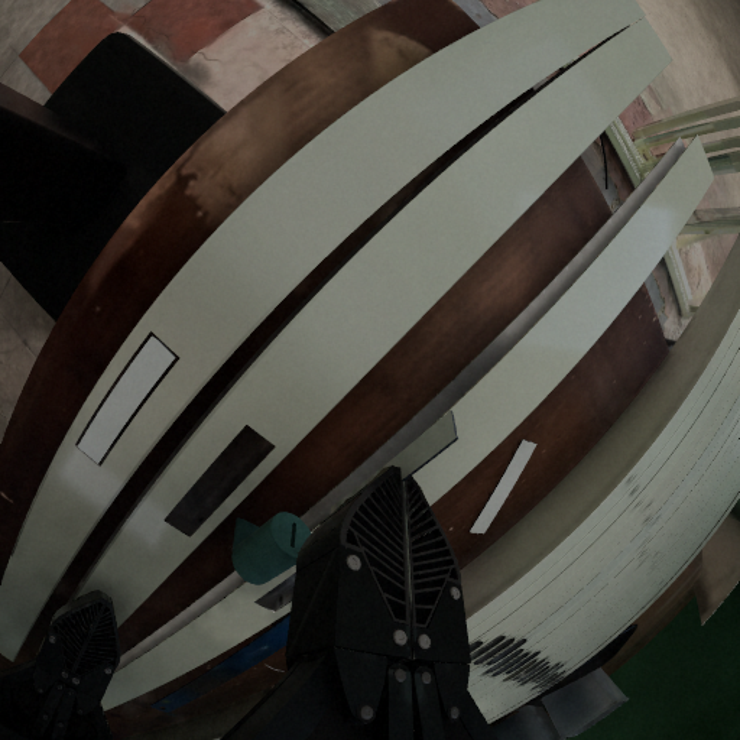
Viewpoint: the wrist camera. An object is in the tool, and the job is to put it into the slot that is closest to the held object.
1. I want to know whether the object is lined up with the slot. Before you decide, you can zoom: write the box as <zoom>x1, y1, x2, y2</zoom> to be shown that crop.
<zoom>240, 470, 390, 620</zoom>
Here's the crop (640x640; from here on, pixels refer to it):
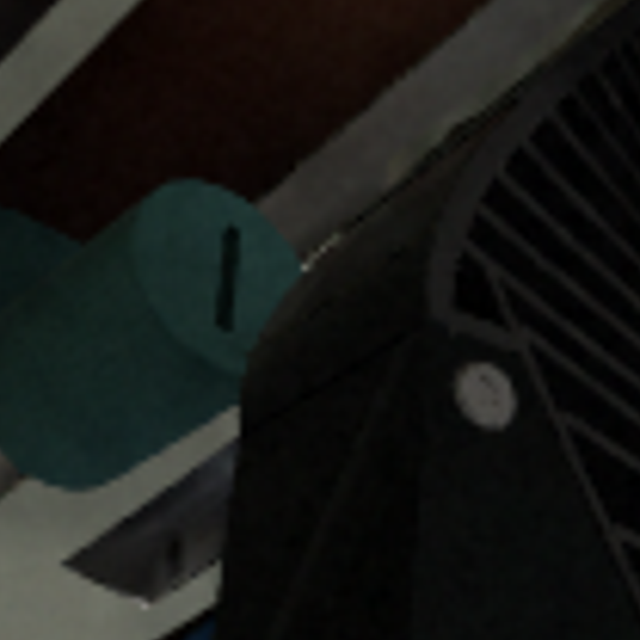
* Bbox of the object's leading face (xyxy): [373, 161, 395, 273]
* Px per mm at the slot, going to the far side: 5.8
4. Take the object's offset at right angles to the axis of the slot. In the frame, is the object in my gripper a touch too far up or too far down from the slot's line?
down
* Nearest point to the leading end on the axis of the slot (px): [351, 186]
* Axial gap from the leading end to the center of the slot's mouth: 21.5 mm
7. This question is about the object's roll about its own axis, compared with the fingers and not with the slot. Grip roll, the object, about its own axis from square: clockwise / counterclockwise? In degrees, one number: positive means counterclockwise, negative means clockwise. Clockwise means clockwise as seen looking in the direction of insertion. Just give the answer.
-1
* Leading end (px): [384, 216]
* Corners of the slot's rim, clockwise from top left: [225, 221], [240, 230], [231, 333], [215, 324]
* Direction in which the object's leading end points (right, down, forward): [-0.61, 0.65, 0.45]
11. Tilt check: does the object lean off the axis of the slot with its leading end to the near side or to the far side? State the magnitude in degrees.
Far side, 12 deg
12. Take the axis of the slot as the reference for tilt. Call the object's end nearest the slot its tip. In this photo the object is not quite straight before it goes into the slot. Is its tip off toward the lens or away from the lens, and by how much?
Away from the lens, 12°
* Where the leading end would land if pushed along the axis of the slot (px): [259, 304]
